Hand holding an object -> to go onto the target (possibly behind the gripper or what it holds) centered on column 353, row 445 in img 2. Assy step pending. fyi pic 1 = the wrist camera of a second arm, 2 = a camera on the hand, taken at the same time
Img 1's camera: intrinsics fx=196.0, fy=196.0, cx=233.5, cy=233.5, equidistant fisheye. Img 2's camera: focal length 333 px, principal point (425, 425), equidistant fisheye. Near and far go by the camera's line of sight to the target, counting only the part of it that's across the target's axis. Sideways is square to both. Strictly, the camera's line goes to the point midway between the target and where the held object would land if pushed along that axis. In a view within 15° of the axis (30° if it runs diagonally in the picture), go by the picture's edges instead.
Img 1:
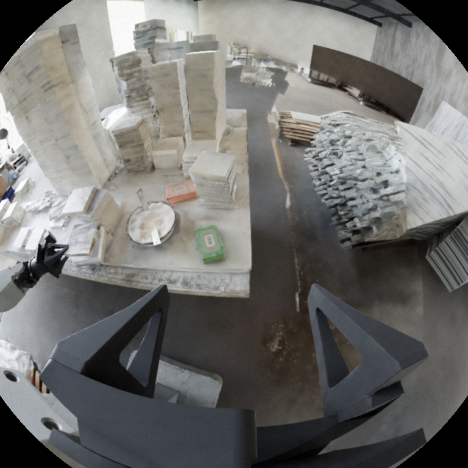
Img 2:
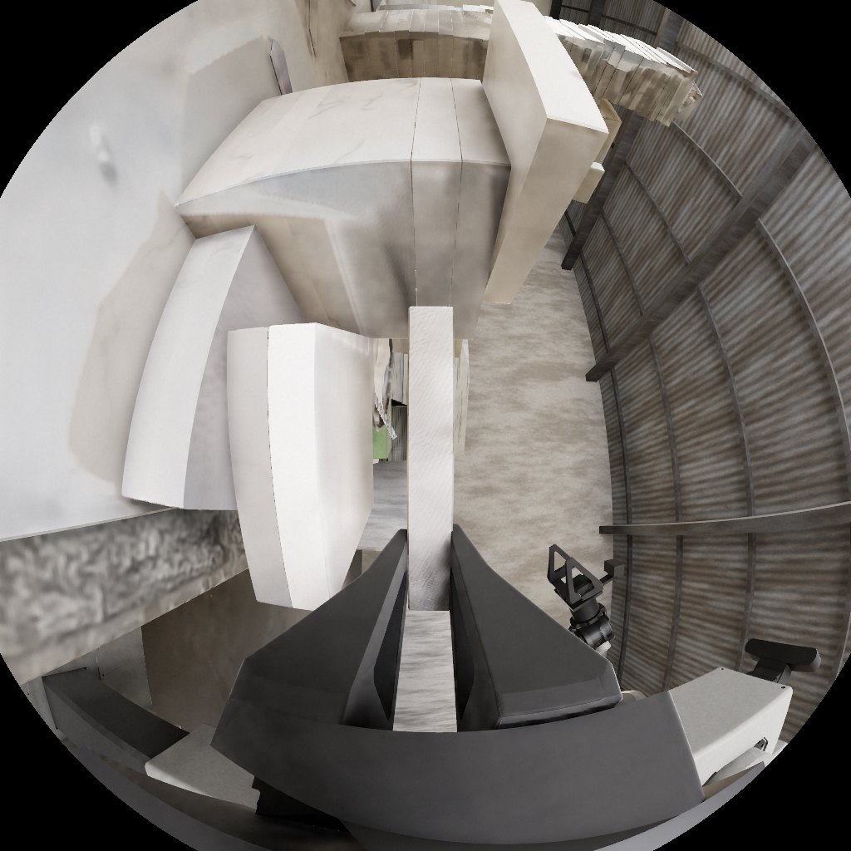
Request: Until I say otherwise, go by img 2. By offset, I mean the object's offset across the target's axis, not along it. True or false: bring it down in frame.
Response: False

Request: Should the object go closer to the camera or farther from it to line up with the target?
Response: Closer

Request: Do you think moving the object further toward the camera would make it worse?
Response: No

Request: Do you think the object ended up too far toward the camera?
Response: No
